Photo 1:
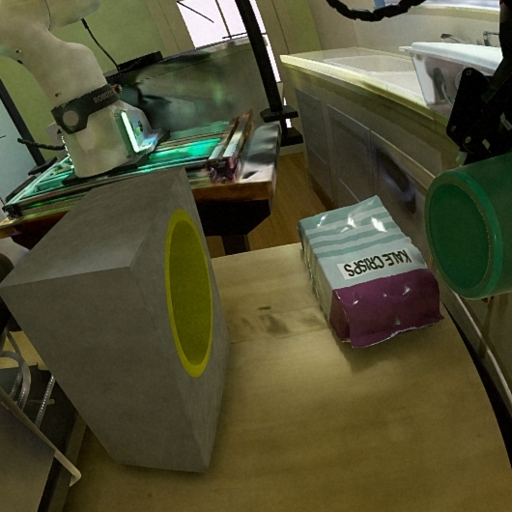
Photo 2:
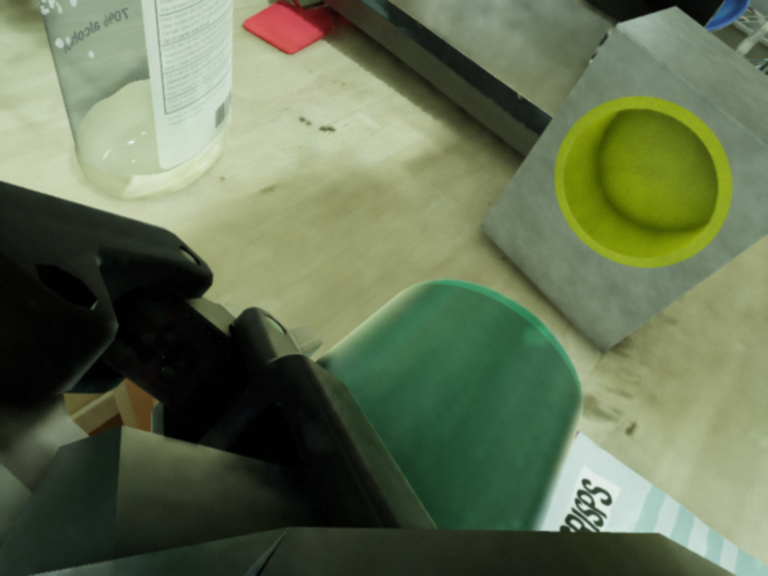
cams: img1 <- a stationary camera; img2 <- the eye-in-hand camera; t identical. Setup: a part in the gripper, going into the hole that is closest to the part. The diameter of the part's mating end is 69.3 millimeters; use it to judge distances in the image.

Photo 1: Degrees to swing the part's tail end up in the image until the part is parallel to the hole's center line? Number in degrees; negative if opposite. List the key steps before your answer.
Leading end at [455, 236]
20 mm back along its center line: [480, 230]
If it were straight, that would be at [484, 235]
The difference has a component of 6.0 px up in the image
At about 1.99 px/mm, that's 6.0 / 1.99 = 3.0 mm
Its tail end leans asin(3.0 / 20) = 9° that way, so its leading end points down in the image
=> -9
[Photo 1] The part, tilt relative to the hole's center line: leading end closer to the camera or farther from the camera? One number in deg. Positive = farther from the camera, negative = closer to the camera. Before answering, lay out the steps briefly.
Leading end at [455, 236]
20 mm back along its center line: [480, 230]
If it were straight, that would be at [484, 235]
The difference has a component of 2.7 px farther from the camera
At about 0.88 px/mm, that's 2.7 / 0.88 = 3.1 mm
Its tail end leans asin(3.1 / 20) = 9° that way, so its leading end points closer to the camera
=> -9
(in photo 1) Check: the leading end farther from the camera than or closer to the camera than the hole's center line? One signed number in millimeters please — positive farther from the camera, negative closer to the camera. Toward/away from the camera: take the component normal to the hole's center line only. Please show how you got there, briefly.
Photo 1: leading end at [455, 236], hole at [194, 292]
Photo 2: leading end at [477, 366], hole at [632, 187]
Let g be the gap along the axis, d the offset away from photo 1's camera, and s the offset downward in photo 1
s ≈ -16.8 mm
In photo 1 it looks 140.4 mm out along the axis: 0.97 g + 0.26 d + 0.01 s = 140.4
In photo 2 it looks 18.7 mm across the axis (down is positive): 0.94 d - 0.35 s = 18.7
Solving: g = 141.3 mm, d = 13.6 mm
=> 13.6
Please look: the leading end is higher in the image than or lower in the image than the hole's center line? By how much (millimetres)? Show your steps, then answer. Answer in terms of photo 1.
Leading end at [455, 236], hole at [194, 292]
Gap along the axis ≈ 141.9 mm
Pushed straight in, it lands at [196, 258]
Its miss has a component of 33.3 px up in the image
Scale that way ≈ 1.99 px/mm
Offset = 33.3 / 1.99 = 16.7 mm
=> 16.7 mm higher
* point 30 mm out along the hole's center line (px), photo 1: [255, 287]
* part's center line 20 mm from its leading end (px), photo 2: [444, 411]
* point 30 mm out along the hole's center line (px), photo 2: [600, 208]
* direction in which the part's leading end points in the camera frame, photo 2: [0.56, -0.54, 0.63]
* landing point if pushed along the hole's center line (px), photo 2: [677, 207]
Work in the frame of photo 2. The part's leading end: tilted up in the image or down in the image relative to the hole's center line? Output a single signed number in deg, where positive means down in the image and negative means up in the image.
-3
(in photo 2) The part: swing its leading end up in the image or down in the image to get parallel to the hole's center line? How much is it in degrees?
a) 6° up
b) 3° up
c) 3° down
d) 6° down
c
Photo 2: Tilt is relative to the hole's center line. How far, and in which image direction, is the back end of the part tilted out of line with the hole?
12° to the right
